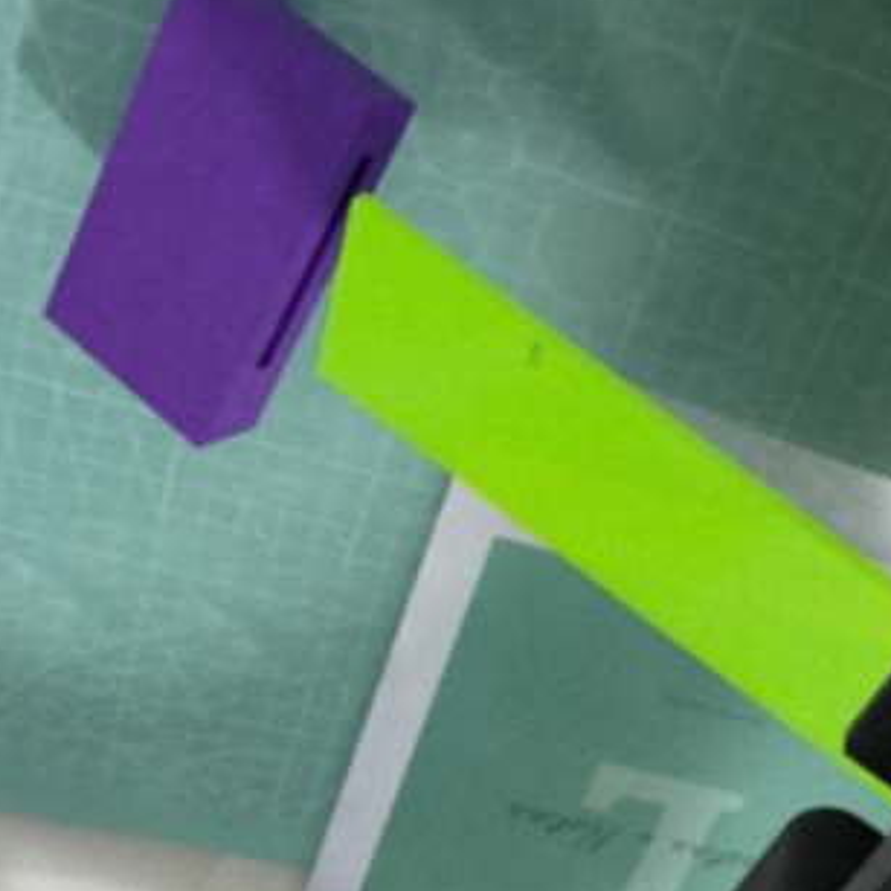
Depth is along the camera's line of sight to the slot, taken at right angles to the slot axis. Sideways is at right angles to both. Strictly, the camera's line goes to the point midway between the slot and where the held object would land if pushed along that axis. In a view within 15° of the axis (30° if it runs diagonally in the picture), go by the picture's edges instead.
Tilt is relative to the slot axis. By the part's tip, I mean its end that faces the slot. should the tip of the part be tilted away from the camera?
yes
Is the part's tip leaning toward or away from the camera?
It's leaning toward the camera.
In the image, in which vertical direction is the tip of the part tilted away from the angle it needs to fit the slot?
Down
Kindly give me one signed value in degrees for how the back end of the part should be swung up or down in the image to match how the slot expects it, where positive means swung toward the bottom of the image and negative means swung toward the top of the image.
+3°
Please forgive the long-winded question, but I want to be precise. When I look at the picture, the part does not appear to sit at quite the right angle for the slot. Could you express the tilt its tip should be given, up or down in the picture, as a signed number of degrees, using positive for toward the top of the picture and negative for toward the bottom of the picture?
+3°
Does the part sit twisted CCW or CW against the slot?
It sits twisted 22° CCW.
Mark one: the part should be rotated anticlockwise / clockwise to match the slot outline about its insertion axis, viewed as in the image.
clockwise
